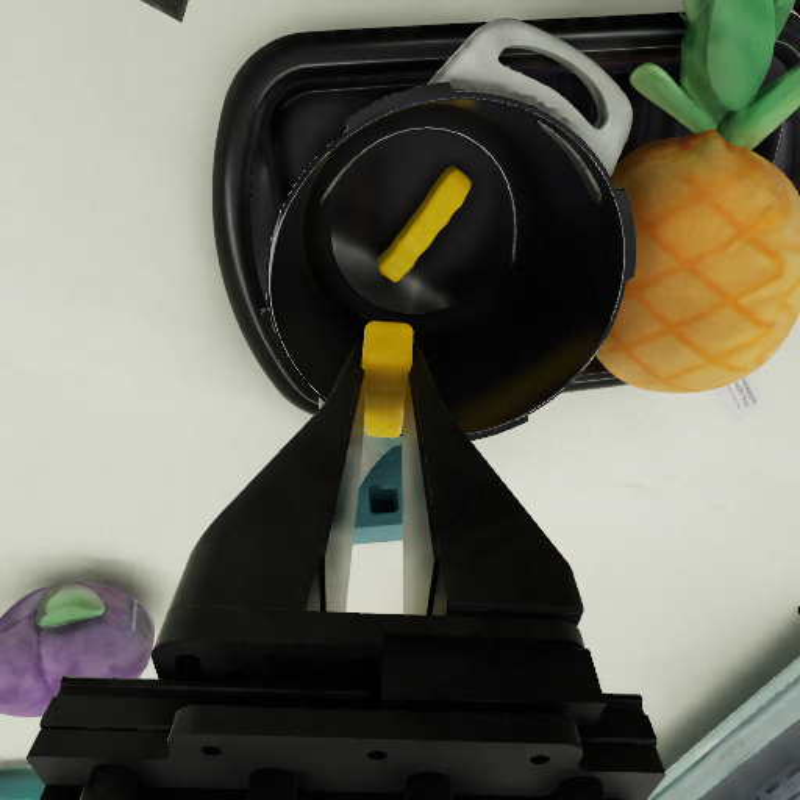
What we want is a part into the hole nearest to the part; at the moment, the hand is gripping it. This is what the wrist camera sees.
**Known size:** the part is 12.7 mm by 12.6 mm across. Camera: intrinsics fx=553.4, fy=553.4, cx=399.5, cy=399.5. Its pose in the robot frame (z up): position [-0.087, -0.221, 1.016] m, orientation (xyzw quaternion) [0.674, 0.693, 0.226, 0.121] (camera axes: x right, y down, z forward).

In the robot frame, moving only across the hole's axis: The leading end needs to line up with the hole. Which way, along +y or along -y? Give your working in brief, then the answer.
Move right ≈ 2.8 mm, along [0.02, 0.99, 0.16]
Move farther from the camera ≈ 2.1 mm, along [-0.58, 0.14, -0.80]
y: 2.8 × 0.99 + 2.1 × 0.14 = 3.1 mm
Final answer: +y
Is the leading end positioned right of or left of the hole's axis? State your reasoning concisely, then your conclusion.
Leading end at (382, 422), hole at (383, 498)
Gap along the axis ≈ 94.8 mm
Pushed straight in, it lands at (377, 502)
Its miss has a component of 5.8 px left
Scale that way ≈ 2.1 px/mm
Offset = 5.8 / 2.1 = 2.8 mm
Final answer: Left
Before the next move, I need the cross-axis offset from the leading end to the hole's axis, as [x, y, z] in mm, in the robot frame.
[-1.1, 3.0, -1.2]
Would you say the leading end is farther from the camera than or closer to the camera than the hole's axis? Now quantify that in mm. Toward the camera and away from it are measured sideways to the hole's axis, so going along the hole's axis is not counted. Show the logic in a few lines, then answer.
Leading end at (382, 422), hole at (383, 498)
Gap along the axis ≈ 94.8 mm
Pushed straight in, it lands at (377, 502)
Its miss has a component of 4.2 px closer to the camera
Scale that way ≈ 2.05 px/mm
Offset = 4.2 / 2.05 = 2.0 mm
Final answer: 2.0 mm closer
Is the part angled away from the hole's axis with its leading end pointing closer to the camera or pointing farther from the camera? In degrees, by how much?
3 degrees farther
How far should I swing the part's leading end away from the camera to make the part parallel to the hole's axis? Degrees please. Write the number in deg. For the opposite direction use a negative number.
-3
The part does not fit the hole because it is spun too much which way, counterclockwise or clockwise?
clockwise
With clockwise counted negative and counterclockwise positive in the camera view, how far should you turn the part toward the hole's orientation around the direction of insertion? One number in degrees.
+8°
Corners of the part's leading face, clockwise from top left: (368, 405), (400, 407), (398, 439), (365, 437)
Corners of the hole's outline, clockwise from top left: (368, 486), (396, 483), (399, 511), (370, 514)
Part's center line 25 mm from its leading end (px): (384, 390)
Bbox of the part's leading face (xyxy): [365, 405, 400, 439]
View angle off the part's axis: 21 degrees
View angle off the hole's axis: 16 degrees
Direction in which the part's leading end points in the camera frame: [-0.05, 0.40, 0.92]
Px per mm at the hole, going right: 2.1
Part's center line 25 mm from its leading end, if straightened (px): (385, 386)
